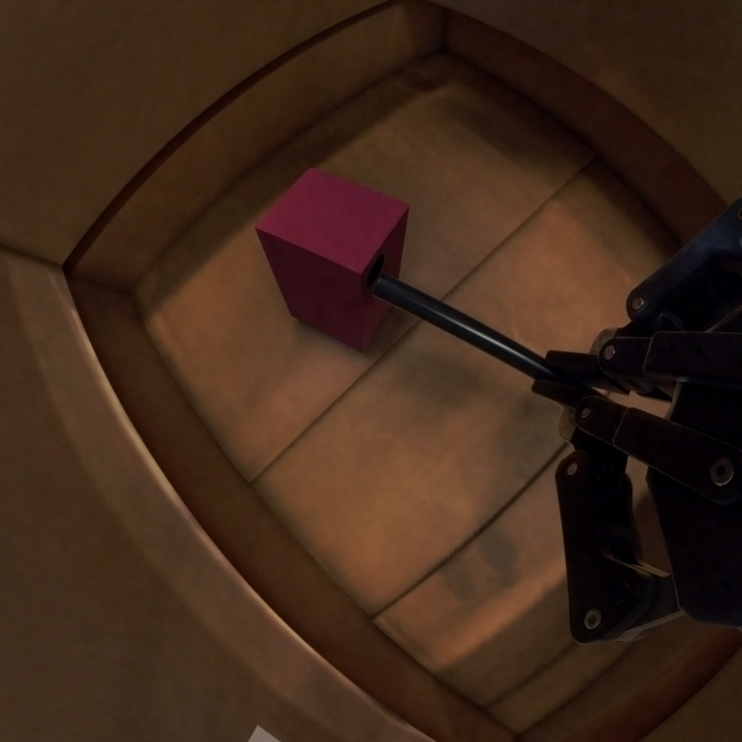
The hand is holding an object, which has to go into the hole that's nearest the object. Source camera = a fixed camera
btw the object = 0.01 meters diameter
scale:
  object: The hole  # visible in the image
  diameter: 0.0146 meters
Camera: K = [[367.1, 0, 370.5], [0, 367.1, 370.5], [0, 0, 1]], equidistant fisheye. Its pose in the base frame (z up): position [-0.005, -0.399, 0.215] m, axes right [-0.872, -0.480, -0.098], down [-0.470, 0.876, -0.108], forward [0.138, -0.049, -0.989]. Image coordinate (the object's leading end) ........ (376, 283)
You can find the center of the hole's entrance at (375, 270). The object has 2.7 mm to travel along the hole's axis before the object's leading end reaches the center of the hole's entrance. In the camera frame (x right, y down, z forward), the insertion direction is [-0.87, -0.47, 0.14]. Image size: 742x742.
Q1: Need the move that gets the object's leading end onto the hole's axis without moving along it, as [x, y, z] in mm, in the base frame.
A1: [0.0, -4.5, 0.3]
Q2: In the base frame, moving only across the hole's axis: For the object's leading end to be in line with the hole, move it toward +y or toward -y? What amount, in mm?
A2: -y, 4.5 mm
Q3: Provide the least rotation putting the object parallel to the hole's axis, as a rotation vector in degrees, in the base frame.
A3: [0, 11, -3]
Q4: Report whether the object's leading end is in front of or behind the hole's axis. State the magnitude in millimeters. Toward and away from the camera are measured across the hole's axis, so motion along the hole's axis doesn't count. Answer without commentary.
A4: in front, 1.0 mm
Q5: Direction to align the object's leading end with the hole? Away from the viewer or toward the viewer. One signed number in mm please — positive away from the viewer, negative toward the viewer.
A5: 1.0
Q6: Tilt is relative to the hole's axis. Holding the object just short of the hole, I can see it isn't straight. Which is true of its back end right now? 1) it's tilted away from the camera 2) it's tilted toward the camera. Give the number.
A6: 1
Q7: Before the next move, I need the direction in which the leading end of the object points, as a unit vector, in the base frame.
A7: [0.98, 0.05, 0.19]
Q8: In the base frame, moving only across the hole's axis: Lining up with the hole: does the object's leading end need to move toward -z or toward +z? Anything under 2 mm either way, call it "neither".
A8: neither
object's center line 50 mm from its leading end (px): (488, 340)
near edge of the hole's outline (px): (371, 268)
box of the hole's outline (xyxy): [366, 253, 384, 287]
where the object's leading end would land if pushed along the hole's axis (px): (370, 280)
